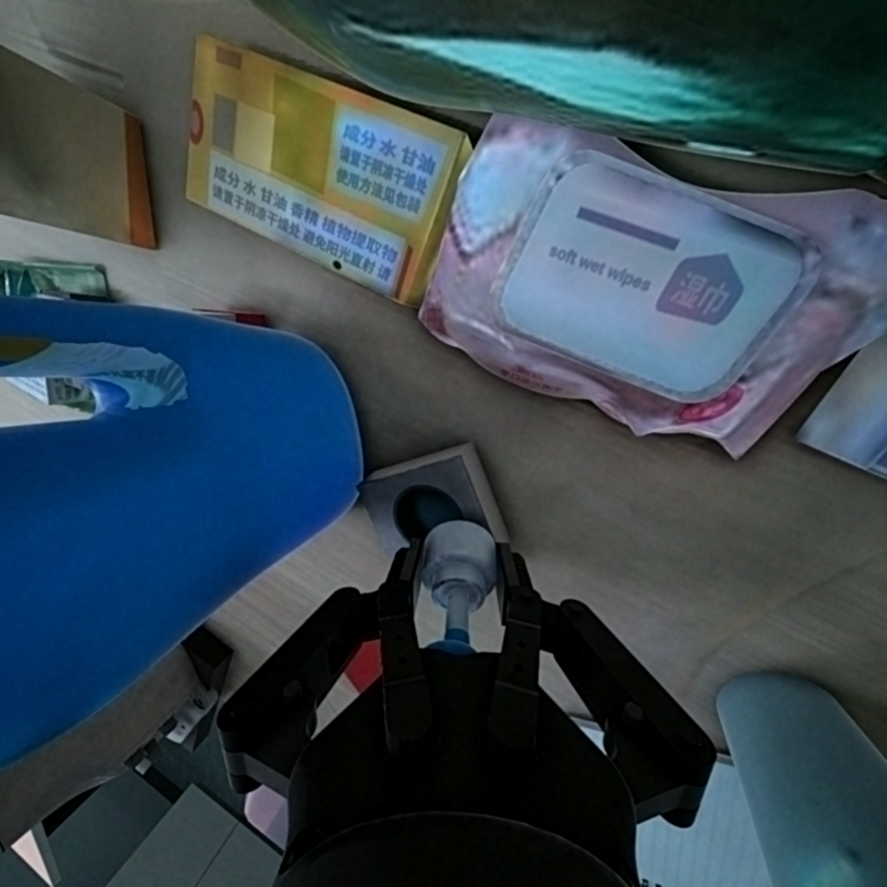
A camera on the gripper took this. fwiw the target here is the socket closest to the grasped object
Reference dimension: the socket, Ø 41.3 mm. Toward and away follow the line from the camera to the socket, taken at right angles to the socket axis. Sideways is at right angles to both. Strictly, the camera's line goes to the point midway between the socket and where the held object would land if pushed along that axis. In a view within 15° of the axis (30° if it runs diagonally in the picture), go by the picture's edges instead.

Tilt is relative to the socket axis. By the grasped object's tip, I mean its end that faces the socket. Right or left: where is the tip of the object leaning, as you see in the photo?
left
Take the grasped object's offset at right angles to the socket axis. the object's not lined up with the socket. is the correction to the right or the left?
to the left
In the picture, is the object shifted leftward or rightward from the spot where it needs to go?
It's shifted rightward.
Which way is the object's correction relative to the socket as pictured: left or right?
Left
